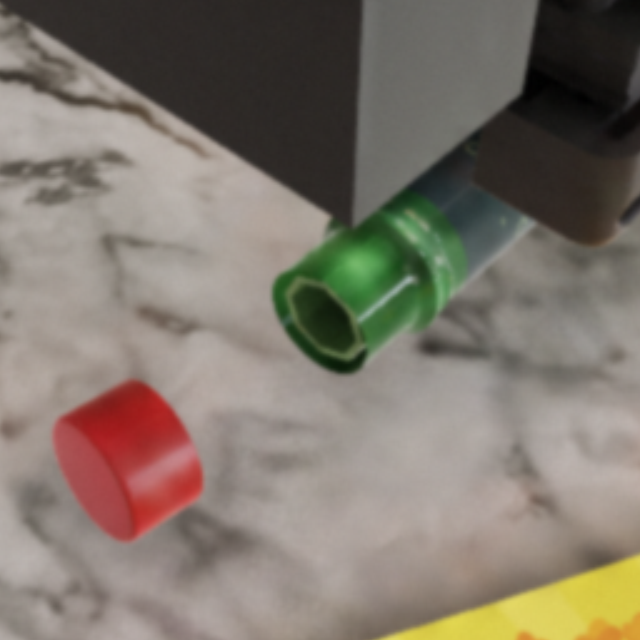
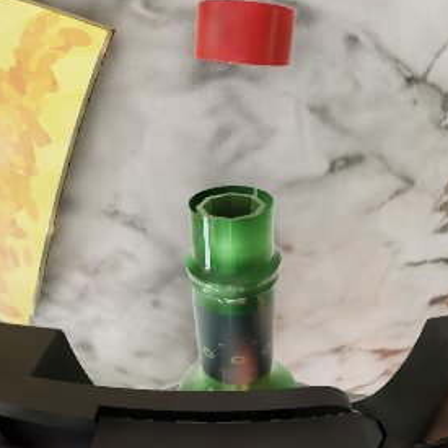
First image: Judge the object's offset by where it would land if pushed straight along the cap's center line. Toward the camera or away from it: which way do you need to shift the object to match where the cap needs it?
Away
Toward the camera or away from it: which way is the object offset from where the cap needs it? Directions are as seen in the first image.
Toward
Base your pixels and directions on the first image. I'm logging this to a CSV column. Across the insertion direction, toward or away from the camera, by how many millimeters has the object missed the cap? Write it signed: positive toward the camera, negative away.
5.0
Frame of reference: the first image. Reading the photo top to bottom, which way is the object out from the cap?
Toward the top
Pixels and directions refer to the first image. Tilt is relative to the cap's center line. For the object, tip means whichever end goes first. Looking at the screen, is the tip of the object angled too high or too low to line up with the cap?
Too low
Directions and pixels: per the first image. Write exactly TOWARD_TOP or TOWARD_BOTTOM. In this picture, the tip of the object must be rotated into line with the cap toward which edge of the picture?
TOWARD_TOP
